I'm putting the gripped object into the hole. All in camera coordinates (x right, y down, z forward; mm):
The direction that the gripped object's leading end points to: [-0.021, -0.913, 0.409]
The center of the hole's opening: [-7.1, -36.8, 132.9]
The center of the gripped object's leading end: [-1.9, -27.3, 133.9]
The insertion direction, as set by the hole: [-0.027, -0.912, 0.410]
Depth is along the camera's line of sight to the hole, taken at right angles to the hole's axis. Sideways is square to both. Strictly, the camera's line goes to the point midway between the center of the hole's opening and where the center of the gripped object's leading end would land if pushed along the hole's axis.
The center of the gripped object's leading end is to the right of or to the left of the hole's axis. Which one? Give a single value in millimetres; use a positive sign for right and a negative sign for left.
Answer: 5.0

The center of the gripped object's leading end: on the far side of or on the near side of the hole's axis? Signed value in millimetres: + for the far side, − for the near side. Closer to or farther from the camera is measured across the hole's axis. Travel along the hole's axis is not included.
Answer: 4.6

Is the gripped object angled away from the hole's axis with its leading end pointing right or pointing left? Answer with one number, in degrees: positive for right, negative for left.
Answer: 0
